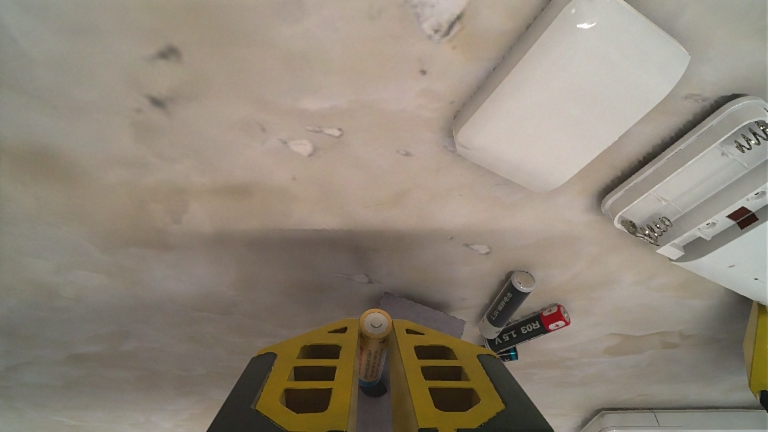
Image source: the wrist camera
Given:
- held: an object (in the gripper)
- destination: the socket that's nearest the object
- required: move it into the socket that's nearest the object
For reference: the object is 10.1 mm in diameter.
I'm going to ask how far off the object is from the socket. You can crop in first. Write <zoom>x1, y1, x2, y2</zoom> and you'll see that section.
<zoom>310, 300, 430, 420</zoom>
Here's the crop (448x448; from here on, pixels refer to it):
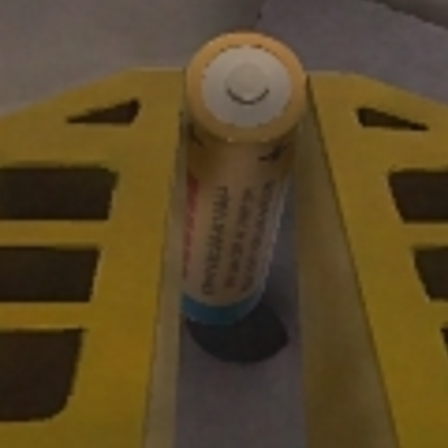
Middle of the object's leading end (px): (214, 277)
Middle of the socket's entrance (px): (241, 304)
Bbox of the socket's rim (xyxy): [182, 247, 301, 364]
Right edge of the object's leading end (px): (264, 286)
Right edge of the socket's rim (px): (300, 314)
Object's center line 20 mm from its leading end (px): (227, 196)
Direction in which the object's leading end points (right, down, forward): [-0.09, 0.63, 0.77]
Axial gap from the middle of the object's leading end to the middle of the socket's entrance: 4.2 mm
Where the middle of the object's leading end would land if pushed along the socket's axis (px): (211, 294)
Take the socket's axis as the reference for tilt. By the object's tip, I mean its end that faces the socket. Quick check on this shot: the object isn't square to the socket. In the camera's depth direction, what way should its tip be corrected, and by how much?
Toward the camera, 3°
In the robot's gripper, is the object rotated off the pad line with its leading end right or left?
Left
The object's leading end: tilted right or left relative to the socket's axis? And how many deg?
1° left
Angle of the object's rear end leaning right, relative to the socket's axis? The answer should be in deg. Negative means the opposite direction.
1
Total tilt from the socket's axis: 3°
